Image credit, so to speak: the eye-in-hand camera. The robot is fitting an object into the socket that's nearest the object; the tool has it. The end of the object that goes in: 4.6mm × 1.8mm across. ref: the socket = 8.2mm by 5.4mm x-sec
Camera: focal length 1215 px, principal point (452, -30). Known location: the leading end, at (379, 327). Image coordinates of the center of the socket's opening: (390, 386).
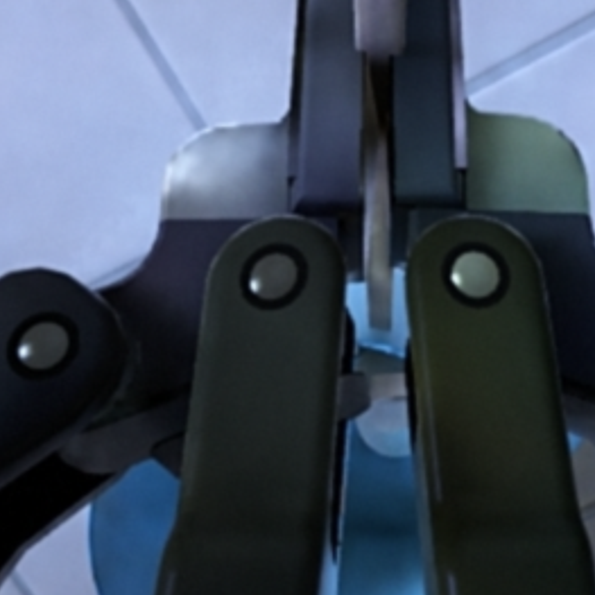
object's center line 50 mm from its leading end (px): (380, 266)
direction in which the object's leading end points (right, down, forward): [-0.05, 0.46, 0.89]
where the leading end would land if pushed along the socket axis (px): (387, 356)

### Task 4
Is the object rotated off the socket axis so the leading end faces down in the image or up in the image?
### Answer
up

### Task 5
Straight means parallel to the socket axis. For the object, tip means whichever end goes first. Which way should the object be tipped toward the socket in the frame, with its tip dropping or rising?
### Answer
dropping

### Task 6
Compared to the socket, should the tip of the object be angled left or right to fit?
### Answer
Right.

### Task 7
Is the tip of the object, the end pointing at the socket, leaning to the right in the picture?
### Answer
No

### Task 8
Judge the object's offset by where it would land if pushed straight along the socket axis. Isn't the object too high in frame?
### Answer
Yes

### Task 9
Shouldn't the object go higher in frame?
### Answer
No

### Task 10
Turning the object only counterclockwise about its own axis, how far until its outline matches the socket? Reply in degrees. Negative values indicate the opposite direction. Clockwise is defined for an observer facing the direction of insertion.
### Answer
9
